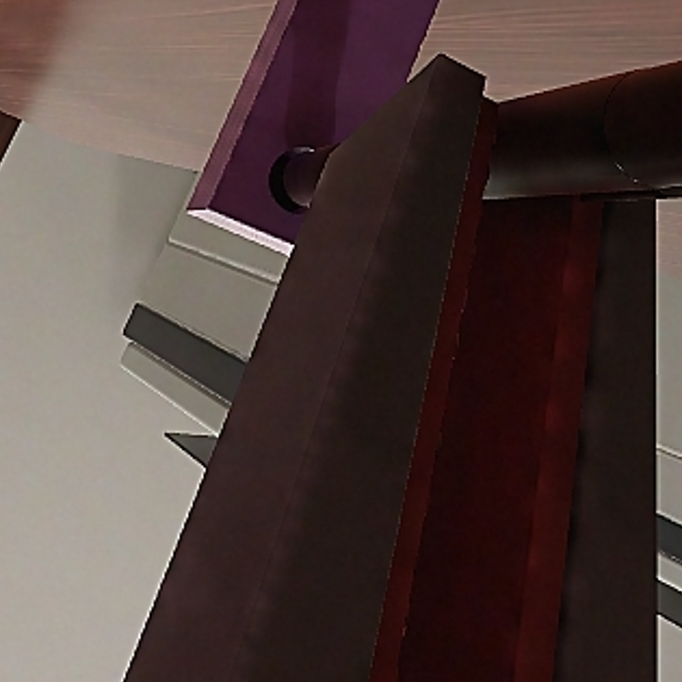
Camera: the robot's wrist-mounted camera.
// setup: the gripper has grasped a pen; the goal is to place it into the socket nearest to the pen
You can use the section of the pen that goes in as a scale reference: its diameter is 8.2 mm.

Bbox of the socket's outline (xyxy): [268, 147, 334, 214]
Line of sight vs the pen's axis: 17 deg
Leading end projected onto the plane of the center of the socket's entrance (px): (303, 179)
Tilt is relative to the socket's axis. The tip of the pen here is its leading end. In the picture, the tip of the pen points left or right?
left
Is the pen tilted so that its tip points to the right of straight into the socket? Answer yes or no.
no
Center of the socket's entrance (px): (301, 180)
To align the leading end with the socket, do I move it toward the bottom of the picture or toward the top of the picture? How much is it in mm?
0.1 mm down
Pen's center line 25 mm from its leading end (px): (365, 170)
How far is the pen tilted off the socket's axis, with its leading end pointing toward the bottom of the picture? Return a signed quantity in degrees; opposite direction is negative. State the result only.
0
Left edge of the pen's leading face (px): (281, 178)
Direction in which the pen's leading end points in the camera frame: [-0.34, 0.15, 0.93]
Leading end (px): (308, 179)
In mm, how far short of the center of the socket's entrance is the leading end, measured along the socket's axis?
Can't tell exactly when looking along the axis: probably 0 to 14 mm. A side view would help.
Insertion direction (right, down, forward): [-0.25, 0.14, 0.96]
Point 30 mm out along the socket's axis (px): (347, 172)
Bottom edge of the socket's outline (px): (301, 214)
